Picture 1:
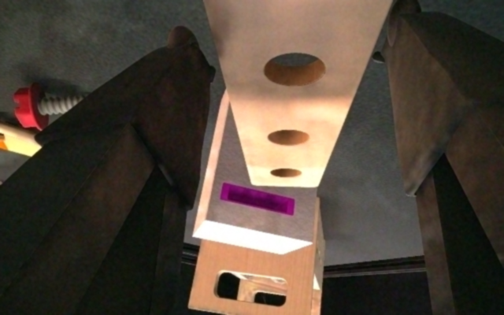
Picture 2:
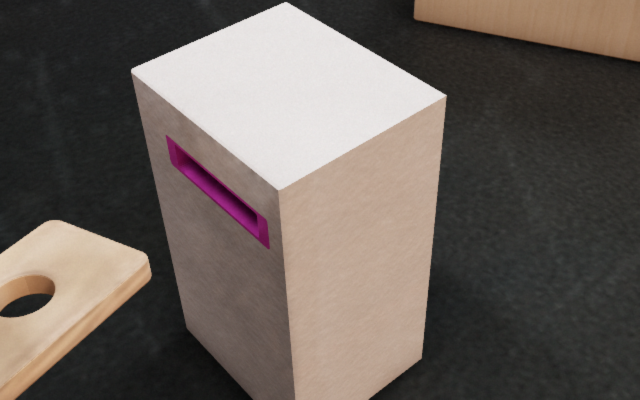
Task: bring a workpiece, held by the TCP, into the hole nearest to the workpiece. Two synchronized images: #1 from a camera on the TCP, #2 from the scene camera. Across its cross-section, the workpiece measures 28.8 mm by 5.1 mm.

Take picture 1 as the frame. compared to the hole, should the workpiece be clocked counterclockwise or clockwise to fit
clockwise
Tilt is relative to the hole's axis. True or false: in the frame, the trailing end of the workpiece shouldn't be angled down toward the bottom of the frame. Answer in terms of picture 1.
True
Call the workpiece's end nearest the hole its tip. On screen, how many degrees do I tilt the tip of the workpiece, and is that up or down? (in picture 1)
2.9°, down
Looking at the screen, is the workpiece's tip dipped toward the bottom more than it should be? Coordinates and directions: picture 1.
No
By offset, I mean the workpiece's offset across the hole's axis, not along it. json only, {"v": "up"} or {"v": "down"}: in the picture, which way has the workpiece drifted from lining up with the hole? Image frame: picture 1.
{"v": "up"}
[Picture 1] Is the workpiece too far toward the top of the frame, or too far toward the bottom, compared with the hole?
Too far toward the top
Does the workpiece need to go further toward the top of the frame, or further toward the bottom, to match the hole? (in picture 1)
Further toward the bottom
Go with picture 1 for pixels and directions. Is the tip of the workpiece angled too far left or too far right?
Too far right
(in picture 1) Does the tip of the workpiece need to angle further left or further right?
Further left
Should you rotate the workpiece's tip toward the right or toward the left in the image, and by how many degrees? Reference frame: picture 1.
Toward the left, 19.4°
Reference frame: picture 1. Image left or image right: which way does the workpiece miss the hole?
Image right
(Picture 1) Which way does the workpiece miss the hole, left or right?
right
